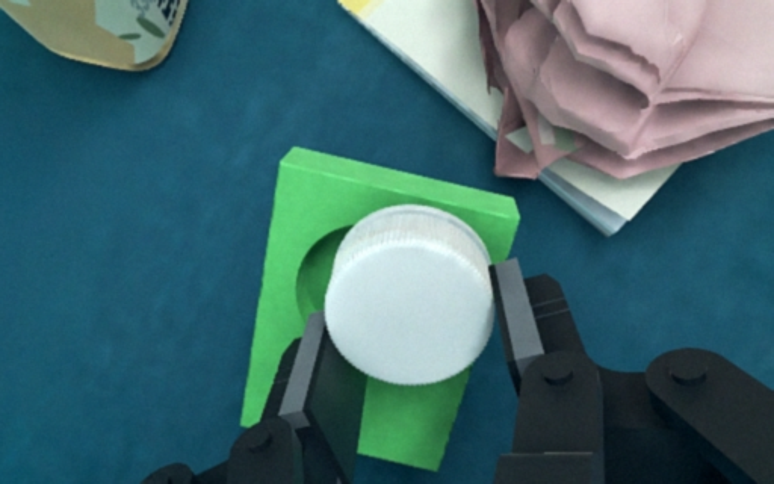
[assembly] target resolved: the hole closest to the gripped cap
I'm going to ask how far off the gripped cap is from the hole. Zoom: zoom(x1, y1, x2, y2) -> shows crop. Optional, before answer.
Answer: zoom(210, 34, 660, 484)
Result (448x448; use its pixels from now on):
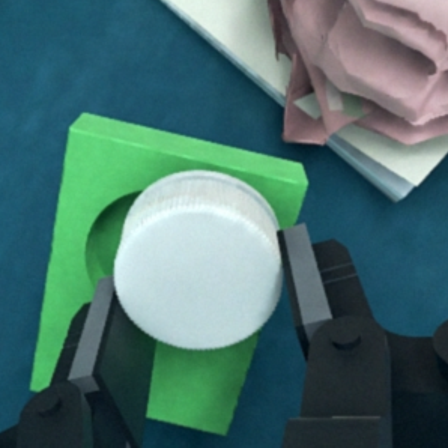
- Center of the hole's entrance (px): [160, 261]
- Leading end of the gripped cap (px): [200, 243]
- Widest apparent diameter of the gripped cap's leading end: 157 px
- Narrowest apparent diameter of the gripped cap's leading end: 138 px
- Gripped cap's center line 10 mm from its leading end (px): [198, 264]
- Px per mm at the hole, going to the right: 3.9
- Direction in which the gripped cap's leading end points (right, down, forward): [0.08, -0.42, 0.91]
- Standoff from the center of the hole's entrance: 0.56 cm
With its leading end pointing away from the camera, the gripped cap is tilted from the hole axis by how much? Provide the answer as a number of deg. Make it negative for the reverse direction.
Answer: -2
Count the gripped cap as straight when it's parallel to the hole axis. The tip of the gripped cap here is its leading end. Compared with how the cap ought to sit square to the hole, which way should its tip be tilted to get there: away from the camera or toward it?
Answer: Away from the camera
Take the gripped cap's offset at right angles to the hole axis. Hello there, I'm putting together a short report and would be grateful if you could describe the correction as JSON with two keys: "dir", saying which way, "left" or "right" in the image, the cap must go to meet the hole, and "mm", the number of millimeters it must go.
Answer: {"dir": "left", "mm": 9.0}
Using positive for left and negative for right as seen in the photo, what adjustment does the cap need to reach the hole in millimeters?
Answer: +9.0 mm
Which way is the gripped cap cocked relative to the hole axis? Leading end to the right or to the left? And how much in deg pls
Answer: Left, 1°
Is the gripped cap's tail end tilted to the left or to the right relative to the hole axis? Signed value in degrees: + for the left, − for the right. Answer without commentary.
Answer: -1
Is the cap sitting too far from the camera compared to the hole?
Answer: No
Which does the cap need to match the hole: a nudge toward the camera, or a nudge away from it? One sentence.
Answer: It needs a nudge away from the camera.
